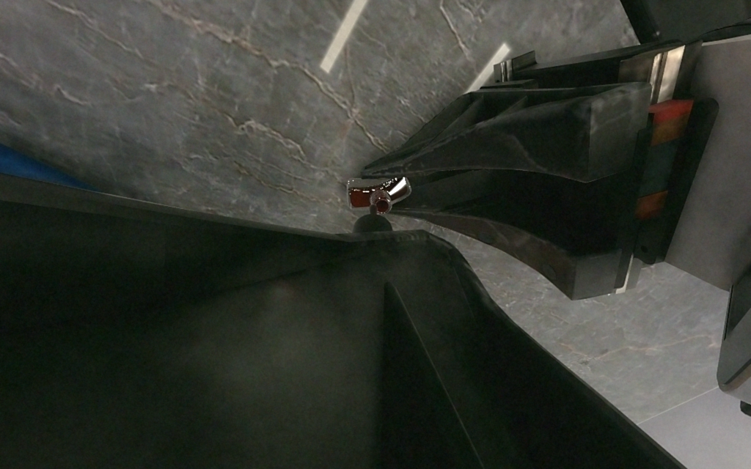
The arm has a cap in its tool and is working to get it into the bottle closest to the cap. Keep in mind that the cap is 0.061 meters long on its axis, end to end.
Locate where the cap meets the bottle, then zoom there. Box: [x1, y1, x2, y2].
[320, 150, 430, 260]
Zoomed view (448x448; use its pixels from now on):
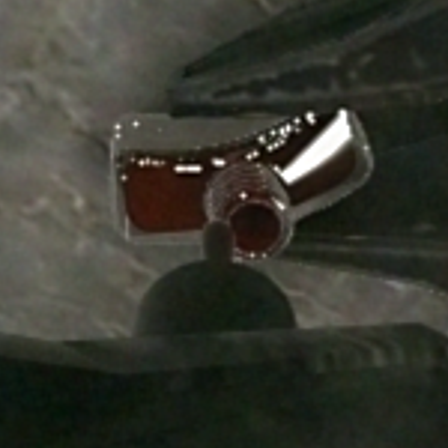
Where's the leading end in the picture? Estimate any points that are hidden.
x=217, y=232
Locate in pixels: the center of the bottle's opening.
x=253, y=228
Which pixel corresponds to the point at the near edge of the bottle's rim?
x=247, y=204
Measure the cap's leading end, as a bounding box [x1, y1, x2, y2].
[200, 216, 234, 248]
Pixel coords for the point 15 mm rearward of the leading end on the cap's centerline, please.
x=215, y=289
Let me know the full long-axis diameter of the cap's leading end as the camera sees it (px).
34 px
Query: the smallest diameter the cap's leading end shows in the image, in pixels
31 px
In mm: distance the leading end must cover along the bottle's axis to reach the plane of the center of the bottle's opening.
23.4 mm
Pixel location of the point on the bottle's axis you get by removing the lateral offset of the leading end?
x=276, y=302
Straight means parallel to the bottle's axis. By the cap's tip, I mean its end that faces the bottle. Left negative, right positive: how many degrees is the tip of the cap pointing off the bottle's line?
5°
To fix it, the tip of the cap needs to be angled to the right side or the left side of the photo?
It needs to be angled to the left side.
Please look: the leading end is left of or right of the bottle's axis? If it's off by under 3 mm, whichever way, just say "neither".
Left
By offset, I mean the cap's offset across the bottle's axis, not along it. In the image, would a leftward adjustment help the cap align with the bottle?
No
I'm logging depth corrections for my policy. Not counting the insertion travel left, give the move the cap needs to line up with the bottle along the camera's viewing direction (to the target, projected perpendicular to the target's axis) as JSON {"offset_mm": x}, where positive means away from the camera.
{"offset_mm": 10.6}
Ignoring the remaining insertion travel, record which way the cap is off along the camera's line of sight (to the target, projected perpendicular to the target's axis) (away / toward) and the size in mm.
Toward, 10.6 mm
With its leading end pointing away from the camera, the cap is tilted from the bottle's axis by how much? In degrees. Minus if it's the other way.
2
